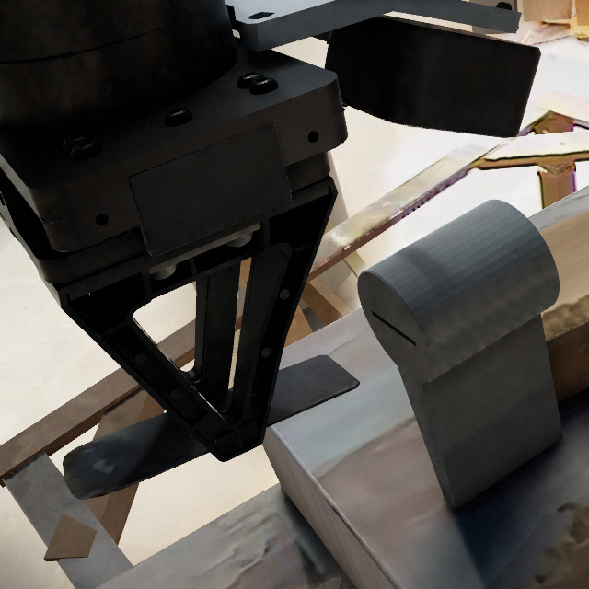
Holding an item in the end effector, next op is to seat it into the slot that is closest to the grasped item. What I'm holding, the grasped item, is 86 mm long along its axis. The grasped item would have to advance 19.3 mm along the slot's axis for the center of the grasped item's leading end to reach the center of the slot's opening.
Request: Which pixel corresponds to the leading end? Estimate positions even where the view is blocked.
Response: (343, 368)
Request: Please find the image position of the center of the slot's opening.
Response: (393, 327)
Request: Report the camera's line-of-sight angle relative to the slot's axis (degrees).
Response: 70.9 degrees
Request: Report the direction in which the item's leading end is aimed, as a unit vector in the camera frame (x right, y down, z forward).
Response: [0.88, -0.32, 0.34]
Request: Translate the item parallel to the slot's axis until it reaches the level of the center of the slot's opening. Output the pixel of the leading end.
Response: (396, 337)
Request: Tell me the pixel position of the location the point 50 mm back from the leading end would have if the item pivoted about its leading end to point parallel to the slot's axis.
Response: (197, 456)
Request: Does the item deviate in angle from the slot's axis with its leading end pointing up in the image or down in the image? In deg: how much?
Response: Down, 8.3 degrees
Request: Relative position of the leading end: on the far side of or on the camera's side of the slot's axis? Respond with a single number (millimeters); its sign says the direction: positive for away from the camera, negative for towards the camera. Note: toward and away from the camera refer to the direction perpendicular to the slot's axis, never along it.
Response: 2.2
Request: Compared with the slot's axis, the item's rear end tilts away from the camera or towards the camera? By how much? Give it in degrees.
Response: Towards, 6.3 degrees
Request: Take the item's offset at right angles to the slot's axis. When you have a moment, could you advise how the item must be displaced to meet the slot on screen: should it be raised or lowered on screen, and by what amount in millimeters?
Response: Raised, 2.9 mm
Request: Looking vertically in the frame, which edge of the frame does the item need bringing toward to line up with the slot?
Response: The top edge
